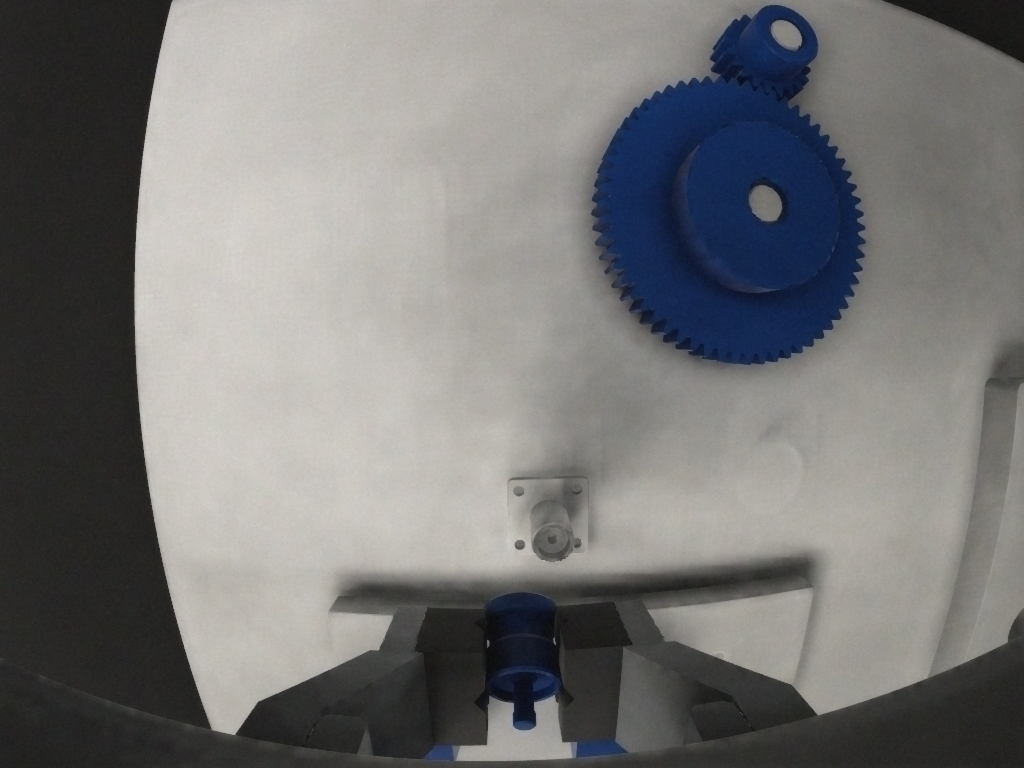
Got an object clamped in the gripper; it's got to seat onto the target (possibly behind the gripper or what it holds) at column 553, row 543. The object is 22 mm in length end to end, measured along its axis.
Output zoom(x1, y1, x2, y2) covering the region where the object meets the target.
zoom(420, 460, 720, 760)
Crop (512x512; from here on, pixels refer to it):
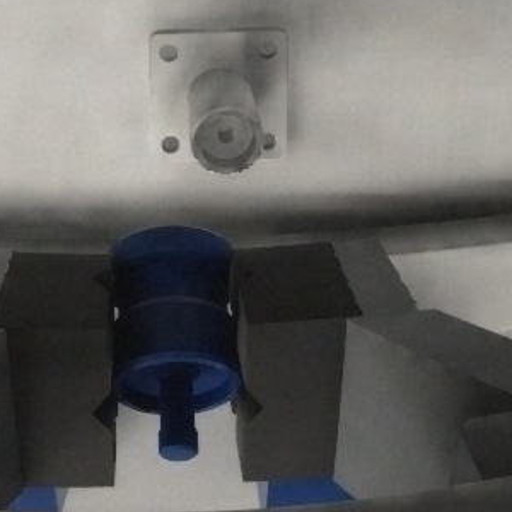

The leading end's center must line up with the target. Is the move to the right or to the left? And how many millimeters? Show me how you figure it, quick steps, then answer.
Leading end at (171, 262), target at (227, 142)
Gap along the axis ≈ 12.3 mm
Pushed straight on, it lands at (169, 209)
Its miss has a component of 64.8 px to the left
Scale that way ≈ 8.97 px/mm
Offset = 64.8 / 8.97 = 7.2 mm
=> right, 7.2 mm

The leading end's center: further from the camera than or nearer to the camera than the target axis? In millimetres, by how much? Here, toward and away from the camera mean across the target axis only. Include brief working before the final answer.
Leading end at (171, 262), target at (227, 142)
Gap along the axis ≈ 12.3 mm
Pushed straight on, it lands at (169, 209)
Its miss has a component of 60.4 px further from the camera
Scale that way ≈ 7.99 px/mm
Offset = 60.4 / 7.99 = 7.6 mm
=> further, 7.6 mm

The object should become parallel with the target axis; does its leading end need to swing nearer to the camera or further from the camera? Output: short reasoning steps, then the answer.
If it were straight, the object would be seen about 30° from end-on
It's seen about 54° from end-on
Its back end leans 54 - 30 = 24° further from the camera, so its leading end points nearer to the camera
=> further
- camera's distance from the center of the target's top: 10.2 cm
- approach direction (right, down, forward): [0.00, -0.09, 1.00]
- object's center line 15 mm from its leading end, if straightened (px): (173, 346)
